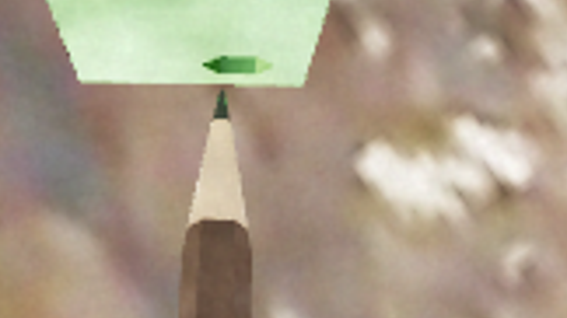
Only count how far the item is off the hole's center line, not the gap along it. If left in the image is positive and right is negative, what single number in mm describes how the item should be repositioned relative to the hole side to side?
-1.7 mm
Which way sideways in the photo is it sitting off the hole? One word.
left
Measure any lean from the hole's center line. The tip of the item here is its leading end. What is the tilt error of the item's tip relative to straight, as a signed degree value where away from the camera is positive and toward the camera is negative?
+13°
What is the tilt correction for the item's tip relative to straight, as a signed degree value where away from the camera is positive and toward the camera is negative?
-13°
